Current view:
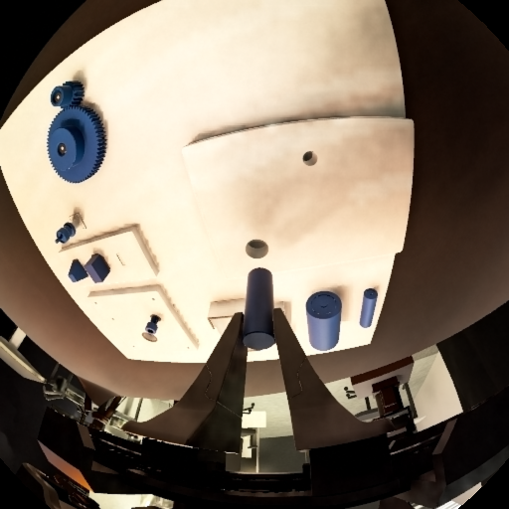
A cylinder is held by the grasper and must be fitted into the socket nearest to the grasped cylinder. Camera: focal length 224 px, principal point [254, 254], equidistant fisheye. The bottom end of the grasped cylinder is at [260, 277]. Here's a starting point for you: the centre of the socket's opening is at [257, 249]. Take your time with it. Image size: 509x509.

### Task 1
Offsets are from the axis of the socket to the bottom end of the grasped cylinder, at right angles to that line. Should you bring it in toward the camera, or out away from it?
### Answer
In toward the camera

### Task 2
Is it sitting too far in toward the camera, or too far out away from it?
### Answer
Too far out away from it

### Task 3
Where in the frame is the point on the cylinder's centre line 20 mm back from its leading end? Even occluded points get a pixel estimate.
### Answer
[259, 299]

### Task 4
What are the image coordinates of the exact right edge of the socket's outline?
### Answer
[268, 249]

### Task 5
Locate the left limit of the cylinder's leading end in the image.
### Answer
[247, 276]

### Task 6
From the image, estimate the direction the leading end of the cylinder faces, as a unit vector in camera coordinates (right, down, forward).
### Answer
[0.03, -0.55, 0.83]

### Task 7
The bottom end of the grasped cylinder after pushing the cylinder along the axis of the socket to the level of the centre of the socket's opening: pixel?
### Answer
[260, 253]

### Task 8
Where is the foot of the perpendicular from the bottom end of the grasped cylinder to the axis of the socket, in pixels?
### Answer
[256, 272]
